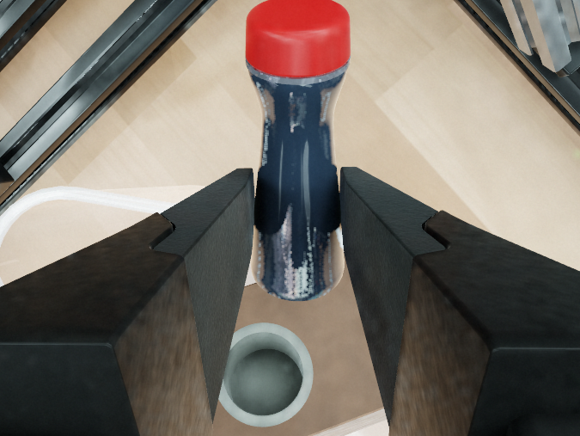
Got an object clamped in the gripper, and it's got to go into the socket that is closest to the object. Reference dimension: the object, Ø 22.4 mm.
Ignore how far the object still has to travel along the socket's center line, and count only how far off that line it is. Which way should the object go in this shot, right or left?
It should go left.

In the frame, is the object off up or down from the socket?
up

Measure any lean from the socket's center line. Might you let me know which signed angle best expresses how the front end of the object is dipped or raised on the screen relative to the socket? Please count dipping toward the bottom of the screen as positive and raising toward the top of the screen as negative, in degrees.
+20°

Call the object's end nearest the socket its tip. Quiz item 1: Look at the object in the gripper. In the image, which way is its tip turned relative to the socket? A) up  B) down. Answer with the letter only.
B

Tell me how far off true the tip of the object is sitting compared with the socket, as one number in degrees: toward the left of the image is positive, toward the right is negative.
2°

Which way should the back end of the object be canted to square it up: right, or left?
It should be canted left.

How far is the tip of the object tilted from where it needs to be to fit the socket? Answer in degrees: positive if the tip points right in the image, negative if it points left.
-2°
